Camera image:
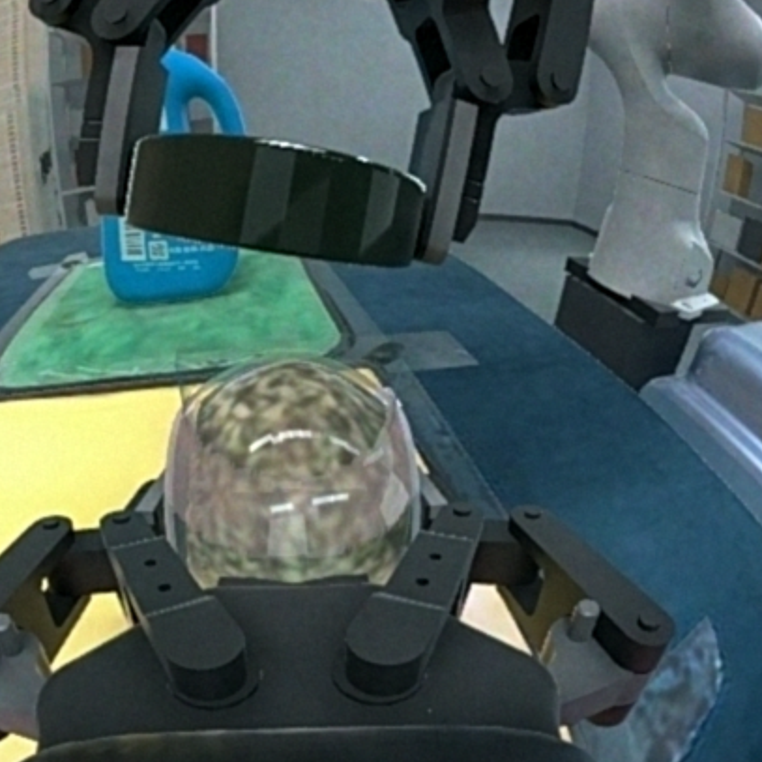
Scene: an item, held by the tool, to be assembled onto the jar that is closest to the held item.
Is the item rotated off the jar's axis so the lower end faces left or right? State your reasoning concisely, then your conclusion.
Lower end at (268, 238)
10 mm back along its center line: (275, 195)
If it were straight, that would be at (267, 195)
The difference has a component of 8.0 px right
At about 4.5 px/mm, that's 8.0 / 4.5 = 1.8 mm
Its tail end leans asin(1.8 / 10) = 10° that way, so its lower end points left
So: Left
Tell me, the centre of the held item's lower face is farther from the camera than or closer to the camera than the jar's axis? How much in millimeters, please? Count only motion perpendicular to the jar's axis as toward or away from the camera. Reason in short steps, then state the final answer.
Lower end at (268, 238), jar at (289, 380)
Gap along the axis ≈ 40.6 mm
Pushed straight on, it lands at (273, 386)
Its miss has a component of 4.8 px closer to the camera
Scale that way ≈ 2.07 px/mm
Offset = 4.8 / 2.07 = 2.3 mm
So: 2.3 mm closer
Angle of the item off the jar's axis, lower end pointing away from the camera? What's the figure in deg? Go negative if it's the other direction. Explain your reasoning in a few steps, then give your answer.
If it were straight, the item would be seen about 75° from end-on
It's seen about 86° from end-on
Its tail end leans 86 - 75 = 11° farther from the camera, so its lower end points closer to the camera
So: -11
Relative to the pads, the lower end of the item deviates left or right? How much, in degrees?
0 deg
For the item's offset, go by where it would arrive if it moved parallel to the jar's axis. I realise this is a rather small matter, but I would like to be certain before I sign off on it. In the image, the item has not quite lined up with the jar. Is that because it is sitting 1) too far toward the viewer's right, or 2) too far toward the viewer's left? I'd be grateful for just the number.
2
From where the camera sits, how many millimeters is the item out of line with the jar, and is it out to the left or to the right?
4.4 mm, to the left
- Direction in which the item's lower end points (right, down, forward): [-0.17, 0.93, 0.34]
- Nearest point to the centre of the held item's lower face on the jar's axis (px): (287, 235)
